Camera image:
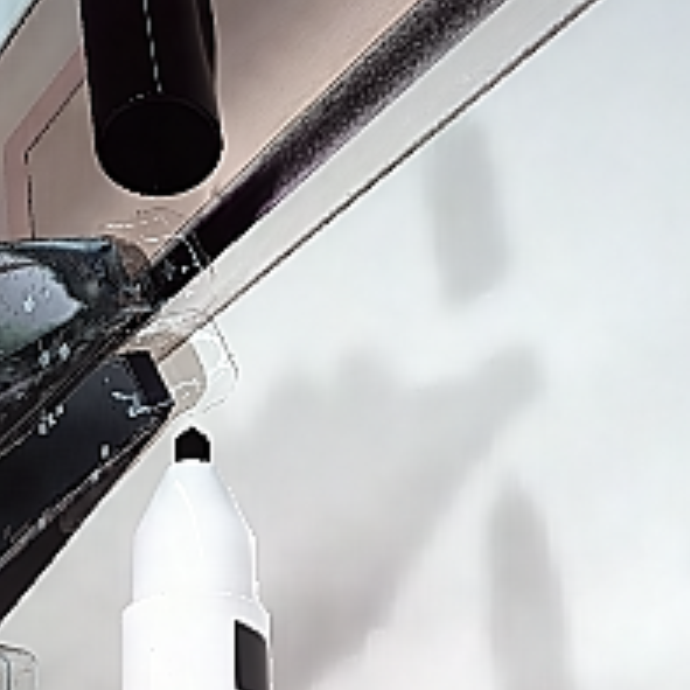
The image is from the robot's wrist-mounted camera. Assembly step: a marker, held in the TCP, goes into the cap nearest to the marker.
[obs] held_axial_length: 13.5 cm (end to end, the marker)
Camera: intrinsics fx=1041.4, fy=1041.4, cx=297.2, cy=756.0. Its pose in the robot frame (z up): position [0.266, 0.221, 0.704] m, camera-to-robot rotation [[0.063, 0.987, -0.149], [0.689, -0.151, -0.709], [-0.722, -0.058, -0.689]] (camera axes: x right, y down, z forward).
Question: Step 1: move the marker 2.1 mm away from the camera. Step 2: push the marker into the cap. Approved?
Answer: No. That move goes the wrong way. Swing the marker's tail end 5 deg right, pivoting on its leading end. Move the marker 2.1 mm towards the camera. Then slide it straight in.
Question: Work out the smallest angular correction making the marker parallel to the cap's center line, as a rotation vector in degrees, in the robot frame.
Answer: [0, 4, 3]
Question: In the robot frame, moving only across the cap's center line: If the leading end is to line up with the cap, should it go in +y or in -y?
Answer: +y
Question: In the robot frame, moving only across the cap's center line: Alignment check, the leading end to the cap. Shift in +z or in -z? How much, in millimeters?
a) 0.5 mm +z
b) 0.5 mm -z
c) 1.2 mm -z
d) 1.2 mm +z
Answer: d
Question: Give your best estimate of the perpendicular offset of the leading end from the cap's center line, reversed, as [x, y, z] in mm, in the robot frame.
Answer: [-0.2, 1.7, 1.2]
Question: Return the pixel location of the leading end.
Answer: [191, 425]
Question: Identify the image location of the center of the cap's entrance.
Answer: [159, 149]
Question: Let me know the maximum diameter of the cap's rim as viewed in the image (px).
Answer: 115 px
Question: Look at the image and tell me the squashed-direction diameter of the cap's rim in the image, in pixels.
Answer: 92 px
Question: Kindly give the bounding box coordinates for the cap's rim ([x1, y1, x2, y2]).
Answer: [101, 100, 216, 192]
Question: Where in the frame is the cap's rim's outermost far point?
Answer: [165, 192]
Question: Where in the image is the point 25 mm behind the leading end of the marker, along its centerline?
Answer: [196, 635]
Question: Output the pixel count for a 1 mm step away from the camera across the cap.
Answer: 6.8
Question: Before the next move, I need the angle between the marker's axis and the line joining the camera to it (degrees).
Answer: 59 deg
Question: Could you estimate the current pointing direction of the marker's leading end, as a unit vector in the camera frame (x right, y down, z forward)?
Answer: [-0.04, -0.97, 0.23]
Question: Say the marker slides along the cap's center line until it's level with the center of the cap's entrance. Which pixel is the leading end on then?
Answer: [159, 163]
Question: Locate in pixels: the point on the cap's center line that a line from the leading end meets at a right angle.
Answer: [192, 415]
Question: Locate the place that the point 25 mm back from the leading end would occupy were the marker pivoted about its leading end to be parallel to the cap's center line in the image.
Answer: [217, 634]
